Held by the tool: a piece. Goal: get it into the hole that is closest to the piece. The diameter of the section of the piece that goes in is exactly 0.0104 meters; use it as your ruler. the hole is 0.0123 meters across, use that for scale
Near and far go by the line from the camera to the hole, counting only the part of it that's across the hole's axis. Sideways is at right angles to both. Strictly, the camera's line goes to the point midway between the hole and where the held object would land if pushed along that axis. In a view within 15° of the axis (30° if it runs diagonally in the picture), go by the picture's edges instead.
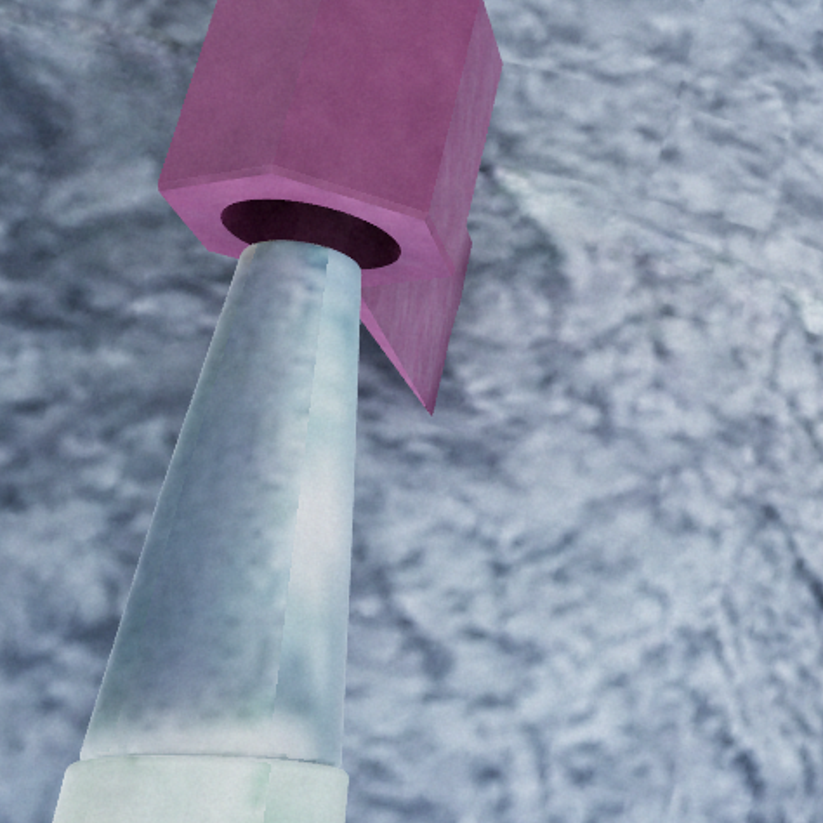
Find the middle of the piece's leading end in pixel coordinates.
(303,260)

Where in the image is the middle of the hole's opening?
(312,236)

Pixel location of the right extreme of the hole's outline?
(400,255)

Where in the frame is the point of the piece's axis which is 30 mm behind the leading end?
(215,680)

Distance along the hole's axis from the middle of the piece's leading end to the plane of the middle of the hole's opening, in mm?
2.1 mm

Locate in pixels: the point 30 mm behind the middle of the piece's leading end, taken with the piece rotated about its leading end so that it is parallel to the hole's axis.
(187,680)

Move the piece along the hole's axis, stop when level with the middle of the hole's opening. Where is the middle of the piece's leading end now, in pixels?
(310,234)

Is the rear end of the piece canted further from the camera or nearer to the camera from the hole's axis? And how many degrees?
Nearer, 2°

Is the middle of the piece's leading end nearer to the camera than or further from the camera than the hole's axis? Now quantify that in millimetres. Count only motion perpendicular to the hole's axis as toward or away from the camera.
Nearer, 0.1 mm

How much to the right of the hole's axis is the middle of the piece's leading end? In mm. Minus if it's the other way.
-0.2

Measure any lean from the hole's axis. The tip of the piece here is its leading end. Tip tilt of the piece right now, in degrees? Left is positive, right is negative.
+3°

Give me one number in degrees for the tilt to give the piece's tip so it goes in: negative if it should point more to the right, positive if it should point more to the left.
-3°

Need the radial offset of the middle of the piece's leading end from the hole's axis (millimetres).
0.2 mm
